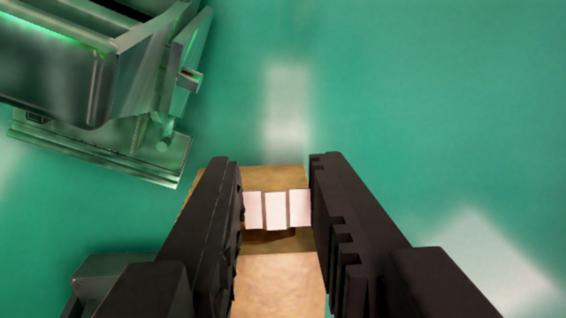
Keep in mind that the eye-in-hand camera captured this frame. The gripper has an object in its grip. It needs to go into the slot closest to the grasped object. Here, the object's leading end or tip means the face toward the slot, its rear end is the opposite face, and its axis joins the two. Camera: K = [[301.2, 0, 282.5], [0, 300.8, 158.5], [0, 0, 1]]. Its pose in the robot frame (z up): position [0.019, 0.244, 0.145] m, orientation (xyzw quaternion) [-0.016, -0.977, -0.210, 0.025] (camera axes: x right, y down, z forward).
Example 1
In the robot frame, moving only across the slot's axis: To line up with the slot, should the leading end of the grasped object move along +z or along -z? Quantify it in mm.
-z, 3.3 mm
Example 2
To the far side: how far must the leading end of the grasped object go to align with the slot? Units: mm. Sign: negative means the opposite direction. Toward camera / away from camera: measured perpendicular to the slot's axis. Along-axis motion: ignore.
3.5
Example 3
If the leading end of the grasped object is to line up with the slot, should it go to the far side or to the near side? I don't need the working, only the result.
far side
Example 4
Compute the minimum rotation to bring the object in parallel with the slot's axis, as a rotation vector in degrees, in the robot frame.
[-2, 0, 0]
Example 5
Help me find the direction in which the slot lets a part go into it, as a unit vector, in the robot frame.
[0.00, 1.00, 0.00]
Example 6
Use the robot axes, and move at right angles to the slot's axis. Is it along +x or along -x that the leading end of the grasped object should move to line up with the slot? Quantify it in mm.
+x, 6.8 mm
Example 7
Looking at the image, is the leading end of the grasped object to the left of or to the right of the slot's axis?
right
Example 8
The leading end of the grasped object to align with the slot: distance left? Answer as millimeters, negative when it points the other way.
6.7
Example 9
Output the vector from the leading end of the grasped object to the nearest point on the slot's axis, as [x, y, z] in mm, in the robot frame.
[6.8, 0.0, -3.3]
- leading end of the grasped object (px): (279, 226)
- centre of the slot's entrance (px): (253, 233)
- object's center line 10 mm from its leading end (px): (278, 189)
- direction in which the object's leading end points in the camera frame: [0.03, 0.92, 0.38]
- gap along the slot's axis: 4.3 mm
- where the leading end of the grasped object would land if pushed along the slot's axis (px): (280, 240)
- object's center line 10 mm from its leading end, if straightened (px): (278, 190)
